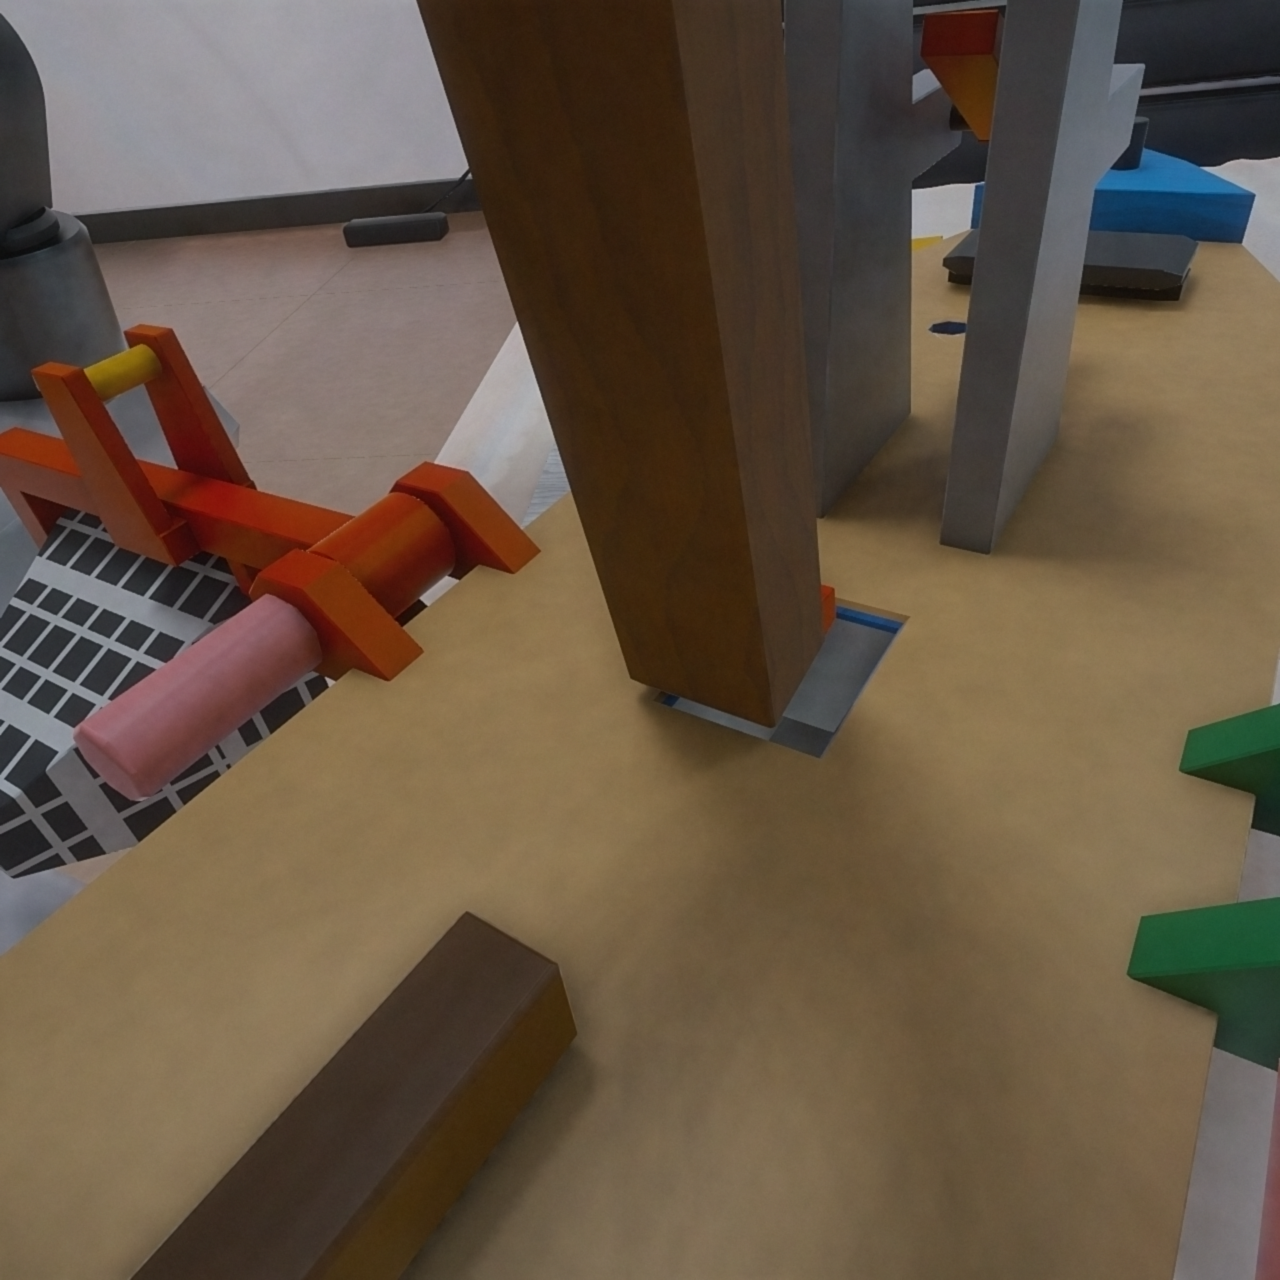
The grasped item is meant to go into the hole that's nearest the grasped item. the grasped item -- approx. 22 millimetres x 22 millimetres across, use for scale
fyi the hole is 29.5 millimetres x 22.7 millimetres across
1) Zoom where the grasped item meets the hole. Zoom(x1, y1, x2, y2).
zoom(240, 60, 1010, 830)
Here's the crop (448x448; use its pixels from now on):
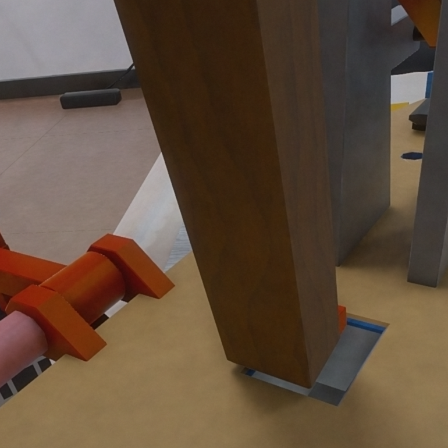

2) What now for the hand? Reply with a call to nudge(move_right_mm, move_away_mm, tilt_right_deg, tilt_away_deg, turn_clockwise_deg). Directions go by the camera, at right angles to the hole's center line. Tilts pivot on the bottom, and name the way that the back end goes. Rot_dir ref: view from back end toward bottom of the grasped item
nudge(6.6, 2.4, 4, 10, 0)

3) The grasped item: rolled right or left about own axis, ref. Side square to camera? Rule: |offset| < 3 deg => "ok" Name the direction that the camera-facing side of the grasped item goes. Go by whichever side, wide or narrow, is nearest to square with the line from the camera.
left

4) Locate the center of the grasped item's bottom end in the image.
[289, 344]

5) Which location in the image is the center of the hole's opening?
[317, 347]

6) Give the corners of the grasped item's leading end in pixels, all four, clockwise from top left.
[271, 302], [350, 324], [311, 393], [229, 364]

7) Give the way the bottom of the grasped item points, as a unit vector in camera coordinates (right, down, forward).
[0.19, 0.66, 0.73]

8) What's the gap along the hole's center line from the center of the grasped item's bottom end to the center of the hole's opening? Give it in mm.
3.2 mm

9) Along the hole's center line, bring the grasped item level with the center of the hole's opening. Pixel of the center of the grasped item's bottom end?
[290, 354]

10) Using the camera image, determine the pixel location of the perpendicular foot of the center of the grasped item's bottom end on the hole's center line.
[317, 337]

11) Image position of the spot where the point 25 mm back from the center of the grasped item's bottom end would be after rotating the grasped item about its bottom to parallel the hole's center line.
[285, 253]

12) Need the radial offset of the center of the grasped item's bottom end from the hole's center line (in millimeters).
7.0
